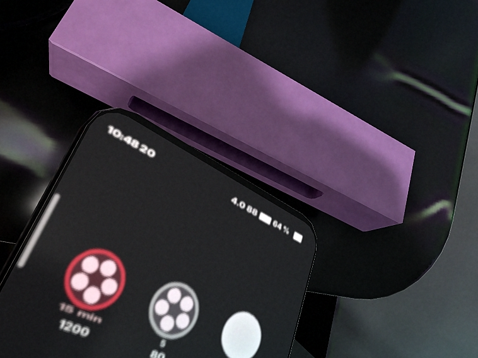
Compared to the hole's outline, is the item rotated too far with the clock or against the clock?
with
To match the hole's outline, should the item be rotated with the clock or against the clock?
against
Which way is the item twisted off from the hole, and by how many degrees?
Clockwise, 12°
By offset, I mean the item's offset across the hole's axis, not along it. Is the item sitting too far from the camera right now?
No
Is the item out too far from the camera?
No
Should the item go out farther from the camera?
Yes
